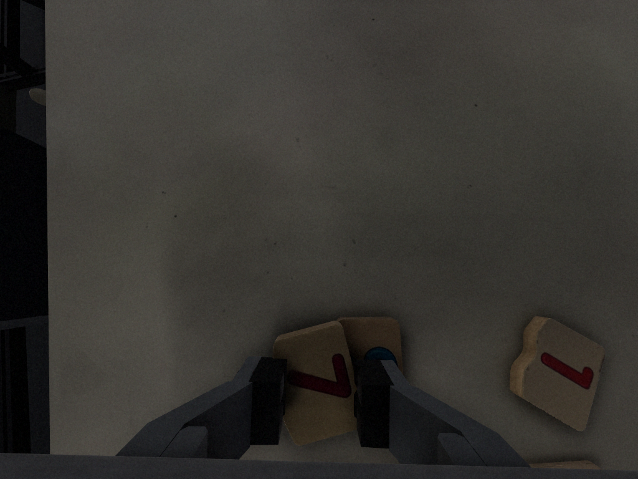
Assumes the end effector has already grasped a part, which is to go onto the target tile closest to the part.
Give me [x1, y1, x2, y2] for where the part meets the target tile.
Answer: [170, 189, 460, 479]
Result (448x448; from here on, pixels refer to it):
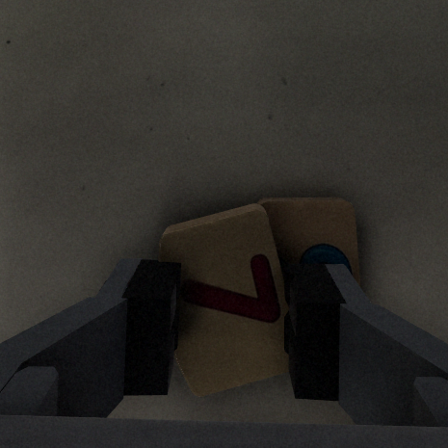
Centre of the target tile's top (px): (307, 272)
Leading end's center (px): (226, 287)
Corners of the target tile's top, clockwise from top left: (251, 201), (354, 199), (366, 349), (254, 352)
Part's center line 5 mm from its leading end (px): (226, 299)
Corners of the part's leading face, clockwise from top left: (154, 229), (263, 200), (300, 348), (187, 380)
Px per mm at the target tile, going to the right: 3.8
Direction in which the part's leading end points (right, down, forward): [0.00, 0.12, 0.99]
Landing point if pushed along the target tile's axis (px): (226, 280)
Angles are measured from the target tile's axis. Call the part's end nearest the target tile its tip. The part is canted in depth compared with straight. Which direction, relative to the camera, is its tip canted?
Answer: Toward the camera
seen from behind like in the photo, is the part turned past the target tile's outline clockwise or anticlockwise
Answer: anticlockwise
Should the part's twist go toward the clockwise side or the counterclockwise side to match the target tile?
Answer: clockwise
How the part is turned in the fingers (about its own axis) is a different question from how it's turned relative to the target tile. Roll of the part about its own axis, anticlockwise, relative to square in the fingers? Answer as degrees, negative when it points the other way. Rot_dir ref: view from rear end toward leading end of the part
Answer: 16
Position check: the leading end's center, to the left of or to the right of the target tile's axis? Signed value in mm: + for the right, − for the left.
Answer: -20.6
